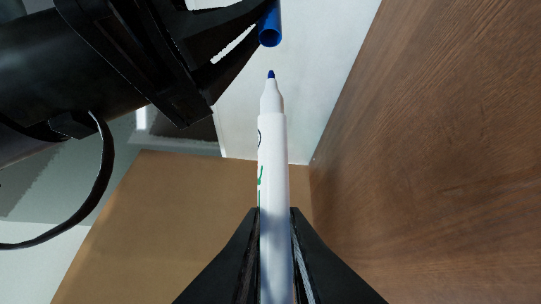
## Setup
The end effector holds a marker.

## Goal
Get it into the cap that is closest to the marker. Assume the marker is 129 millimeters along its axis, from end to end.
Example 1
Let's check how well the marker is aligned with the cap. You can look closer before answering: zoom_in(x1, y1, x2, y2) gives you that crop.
zoom_in(170, 0, 350, 180)
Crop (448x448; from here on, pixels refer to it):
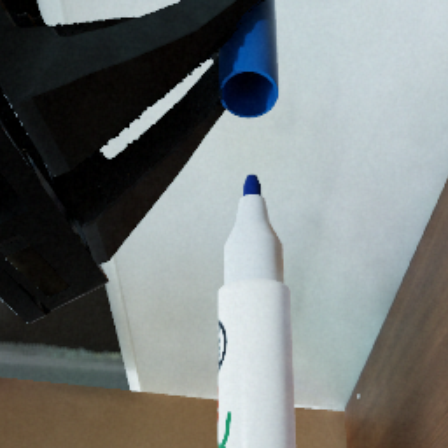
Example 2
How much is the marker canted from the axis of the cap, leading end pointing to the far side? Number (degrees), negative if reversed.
-6
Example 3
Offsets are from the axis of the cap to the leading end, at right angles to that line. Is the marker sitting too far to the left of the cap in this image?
No
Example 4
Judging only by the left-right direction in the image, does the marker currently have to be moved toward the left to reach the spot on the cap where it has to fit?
Yes
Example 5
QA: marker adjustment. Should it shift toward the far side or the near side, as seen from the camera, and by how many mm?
Far side, 7.4 mm
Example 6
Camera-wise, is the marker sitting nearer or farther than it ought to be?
nearer
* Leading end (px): (251, 174)
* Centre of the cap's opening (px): (248, 94)
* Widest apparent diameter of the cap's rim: 53 px
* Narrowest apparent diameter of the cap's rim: 44 px
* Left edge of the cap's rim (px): (222, 94)
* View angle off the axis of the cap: 44°
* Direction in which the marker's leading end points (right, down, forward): [-0.02, -0.98, 0.18]
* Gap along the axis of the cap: 30.0 mm
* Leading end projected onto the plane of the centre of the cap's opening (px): (251, 69)
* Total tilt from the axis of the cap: 6°
